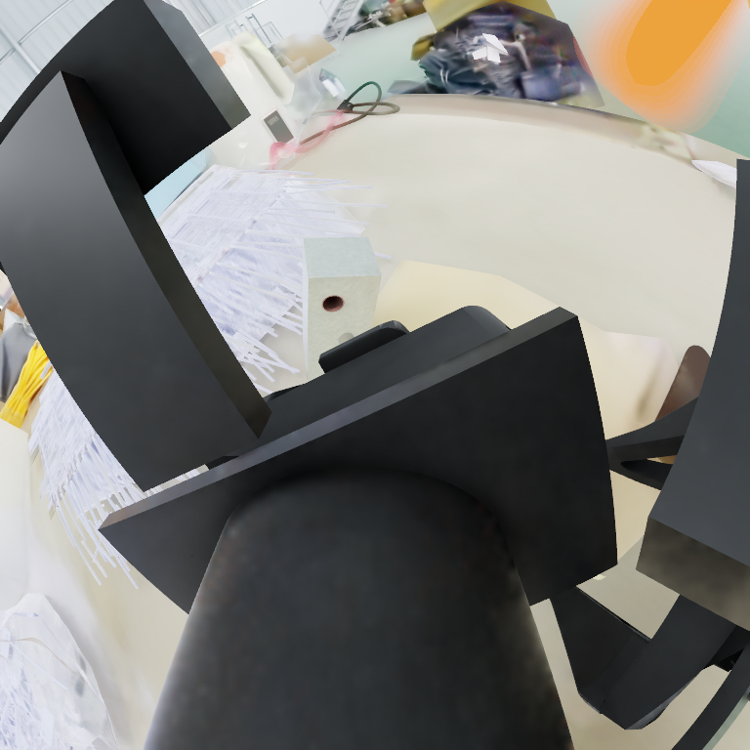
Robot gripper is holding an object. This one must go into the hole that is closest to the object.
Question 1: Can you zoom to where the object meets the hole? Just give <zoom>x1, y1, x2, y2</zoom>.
<zoom>290, 270, 390, 370</zoom>
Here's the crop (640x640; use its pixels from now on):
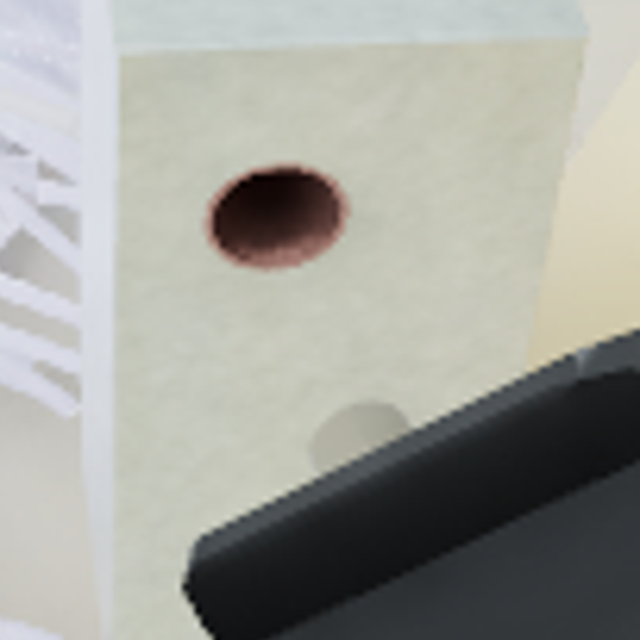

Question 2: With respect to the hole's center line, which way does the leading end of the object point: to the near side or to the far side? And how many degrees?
Far side, 2°

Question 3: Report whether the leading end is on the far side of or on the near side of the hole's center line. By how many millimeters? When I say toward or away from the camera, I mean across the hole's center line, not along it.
Near side, 3.1 mm

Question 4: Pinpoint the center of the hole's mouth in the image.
x=276, y=218

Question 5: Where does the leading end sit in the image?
x=356, y=438

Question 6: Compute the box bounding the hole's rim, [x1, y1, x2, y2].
[211, 169, 341, 265]

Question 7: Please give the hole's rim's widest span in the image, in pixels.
131 px

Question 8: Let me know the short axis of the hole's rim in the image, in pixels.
94 px

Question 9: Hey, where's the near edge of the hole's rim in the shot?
x=266, y=170

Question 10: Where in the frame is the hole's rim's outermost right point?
x=340, y=204

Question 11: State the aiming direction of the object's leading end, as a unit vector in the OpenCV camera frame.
[-0.42, -0.71, 0.57]

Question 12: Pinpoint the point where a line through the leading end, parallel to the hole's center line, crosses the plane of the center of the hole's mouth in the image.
x=302, y=184
